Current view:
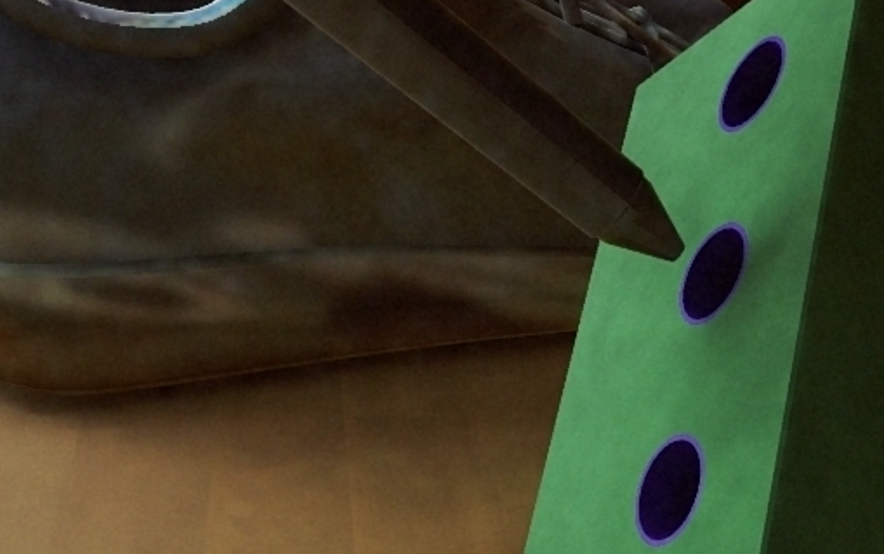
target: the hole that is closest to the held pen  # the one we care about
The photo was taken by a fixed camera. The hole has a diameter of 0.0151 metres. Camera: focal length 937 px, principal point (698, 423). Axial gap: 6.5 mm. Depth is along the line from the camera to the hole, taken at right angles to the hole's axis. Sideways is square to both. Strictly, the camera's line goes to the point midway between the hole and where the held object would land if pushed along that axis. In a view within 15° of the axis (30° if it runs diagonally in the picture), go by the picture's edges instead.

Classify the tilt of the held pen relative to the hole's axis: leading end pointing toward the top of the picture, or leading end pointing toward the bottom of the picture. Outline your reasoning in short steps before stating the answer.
Leading end at (680, 255)
50 mm back along its center line: (387, 20)
If it were straight, that would be at (352, 88)
The difference has a component of 78.8 px toward the top of the picture
At about 8.19 px/mm, that's 78.8 / 8.19 = 9.6 mm
Its rear end leans asin(9.6 / 50) = 11° that way, so its leading end points toward the bottom of the picture
Final answer: Down
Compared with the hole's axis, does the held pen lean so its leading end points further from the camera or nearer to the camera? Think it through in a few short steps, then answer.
If it were straight, the held pen would be seen about 63° from end-on
It's seen about 72° from end-on
Its rear end leans 72 - 63 = 9° further from the camera, so its leading end points nearer to the camera
Final answer: Nearer
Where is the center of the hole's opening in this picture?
(712, 273)
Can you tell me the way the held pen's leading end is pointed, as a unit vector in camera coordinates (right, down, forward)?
[0.74, 0.52, 0.43]
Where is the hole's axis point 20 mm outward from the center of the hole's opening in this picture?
(603, 218)
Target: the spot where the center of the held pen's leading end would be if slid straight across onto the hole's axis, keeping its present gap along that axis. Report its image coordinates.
(678, 256)
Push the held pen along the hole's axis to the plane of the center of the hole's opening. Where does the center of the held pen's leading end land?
(714, 272)
